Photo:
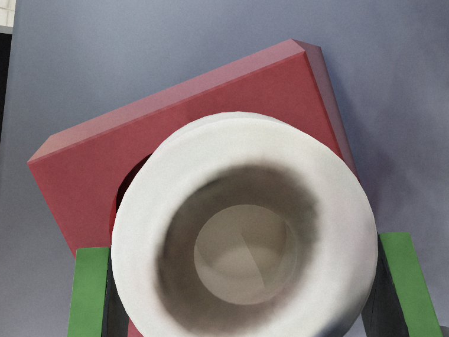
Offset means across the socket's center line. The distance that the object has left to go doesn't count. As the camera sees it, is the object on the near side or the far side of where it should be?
the near side

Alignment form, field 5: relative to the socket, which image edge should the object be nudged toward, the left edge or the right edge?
Left edge

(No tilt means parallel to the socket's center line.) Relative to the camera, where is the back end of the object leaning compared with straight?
Toward the camera

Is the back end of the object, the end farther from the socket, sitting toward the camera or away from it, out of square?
Toward the camera
